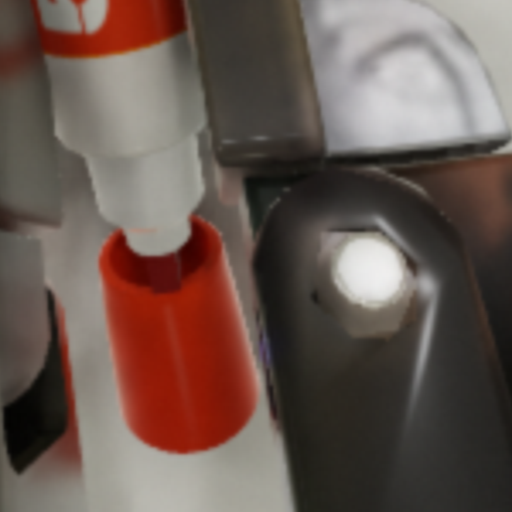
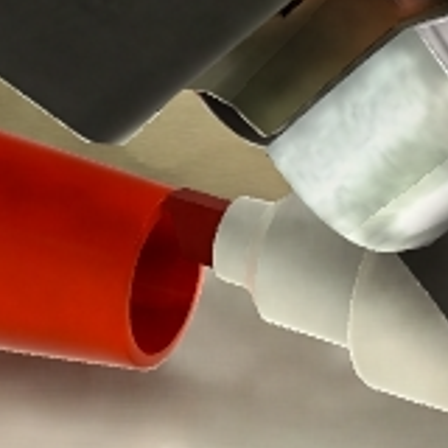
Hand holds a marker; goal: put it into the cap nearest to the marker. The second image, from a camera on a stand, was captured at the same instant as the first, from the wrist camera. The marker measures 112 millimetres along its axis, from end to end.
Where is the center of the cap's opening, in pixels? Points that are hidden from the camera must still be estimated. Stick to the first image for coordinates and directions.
(159, 249)

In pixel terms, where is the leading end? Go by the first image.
(167, 283)

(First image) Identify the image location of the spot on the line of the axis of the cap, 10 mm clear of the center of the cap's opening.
(144, 179)

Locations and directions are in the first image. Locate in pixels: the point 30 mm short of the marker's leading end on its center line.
(116, 32)

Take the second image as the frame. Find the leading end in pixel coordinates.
(171, 208)

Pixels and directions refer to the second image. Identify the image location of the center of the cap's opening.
(165, 281)

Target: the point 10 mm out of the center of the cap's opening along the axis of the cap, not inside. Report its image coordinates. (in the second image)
(275, 307)

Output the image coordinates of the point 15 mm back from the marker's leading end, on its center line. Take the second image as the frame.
(338, 257)

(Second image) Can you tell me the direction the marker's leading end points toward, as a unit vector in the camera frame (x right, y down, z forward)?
[-0.88, -0.28, 0.40]

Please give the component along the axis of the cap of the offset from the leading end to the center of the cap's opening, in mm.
0.4 mm

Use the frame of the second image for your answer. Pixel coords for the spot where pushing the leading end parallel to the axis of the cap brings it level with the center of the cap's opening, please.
(167, 207)

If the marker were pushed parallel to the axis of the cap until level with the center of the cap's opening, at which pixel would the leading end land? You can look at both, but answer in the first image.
(167, 286)

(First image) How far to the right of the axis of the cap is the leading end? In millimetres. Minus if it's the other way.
0.1

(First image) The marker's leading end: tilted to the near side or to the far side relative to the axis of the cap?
Near side

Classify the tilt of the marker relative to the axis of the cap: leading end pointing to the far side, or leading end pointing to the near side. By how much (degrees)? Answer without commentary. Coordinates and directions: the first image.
Near side, 3 degrees

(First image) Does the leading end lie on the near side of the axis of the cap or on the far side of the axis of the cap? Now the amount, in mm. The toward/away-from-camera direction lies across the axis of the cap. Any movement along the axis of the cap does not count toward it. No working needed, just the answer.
Near side, 6.4 mm

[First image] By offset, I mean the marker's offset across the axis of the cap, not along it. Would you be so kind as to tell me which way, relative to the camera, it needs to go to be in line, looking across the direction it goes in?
Away from the camera
